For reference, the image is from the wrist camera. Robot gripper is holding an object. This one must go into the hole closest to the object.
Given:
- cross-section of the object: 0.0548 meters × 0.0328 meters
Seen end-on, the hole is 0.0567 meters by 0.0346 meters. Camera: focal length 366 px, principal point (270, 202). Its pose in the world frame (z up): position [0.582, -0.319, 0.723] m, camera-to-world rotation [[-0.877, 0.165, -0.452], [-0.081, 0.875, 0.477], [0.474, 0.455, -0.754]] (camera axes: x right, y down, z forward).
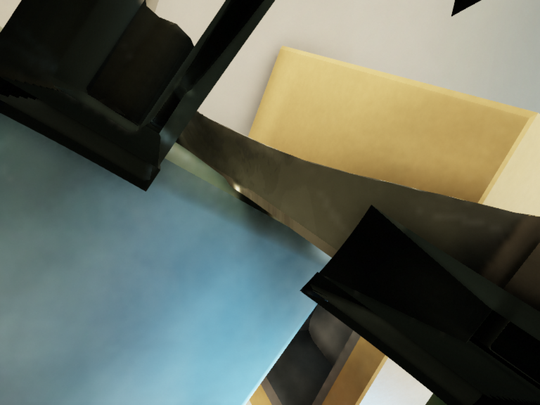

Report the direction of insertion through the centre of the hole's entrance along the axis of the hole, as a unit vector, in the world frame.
[-0.94, 0.33, 0.00]
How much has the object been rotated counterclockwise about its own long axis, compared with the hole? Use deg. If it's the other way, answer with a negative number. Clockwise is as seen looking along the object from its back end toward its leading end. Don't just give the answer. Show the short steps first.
Across its leading end, its midline runs from (191, 394) to (308, 227)
Matched to the hole, that would run from (189, 391) to (311, 230)
So it's rolled about 3° counterclockwise
So: 3
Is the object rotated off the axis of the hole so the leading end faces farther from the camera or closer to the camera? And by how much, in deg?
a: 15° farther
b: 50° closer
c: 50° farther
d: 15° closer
a
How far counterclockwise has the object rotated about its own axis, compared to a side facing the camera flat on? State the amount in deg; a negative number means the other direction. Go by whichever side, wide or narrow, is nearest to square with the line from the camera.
-29
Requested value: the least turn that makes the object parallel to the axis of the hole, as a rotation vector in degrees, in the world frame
[1, 3, 18]
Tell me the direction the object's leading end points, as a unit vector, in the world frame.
[-0.79, 0.60, -0.06]
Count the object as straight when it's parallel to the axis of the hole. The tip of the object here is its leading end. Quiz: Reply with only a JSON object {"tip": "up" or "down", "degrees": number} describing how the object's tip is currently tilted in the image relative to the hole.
{"tip": "down", "degrees": 11}
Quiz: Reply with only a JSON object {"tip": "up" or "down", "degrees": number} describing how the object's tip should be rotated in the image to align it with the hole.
{"tip": "up", "degrees": 11}
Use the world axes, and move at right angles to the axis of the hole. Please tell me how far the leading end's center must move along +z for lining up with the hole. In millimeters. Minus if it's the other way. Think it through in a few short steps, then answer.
Move down in the image ≈ -1.8 mm, along [0.24, 0.70, 0.67]
Move farther from the camera ≈ -0.8 mm, along [0.22, 0.63, -0.74]
z: -1.8 × 0.67 + -0.8 × -0.74 = -0.6 mm
So: -0.6
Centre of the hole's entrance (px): (303, 303)
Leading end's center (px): (248, 312)
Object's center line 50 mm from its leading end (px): (37, 262)
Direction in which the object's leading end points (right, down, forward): [0.62, 0.37, 0.69]
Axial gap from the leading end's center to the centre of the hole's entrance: 17.8 mm
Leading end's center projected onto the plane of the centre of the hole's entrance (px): (302, 310)
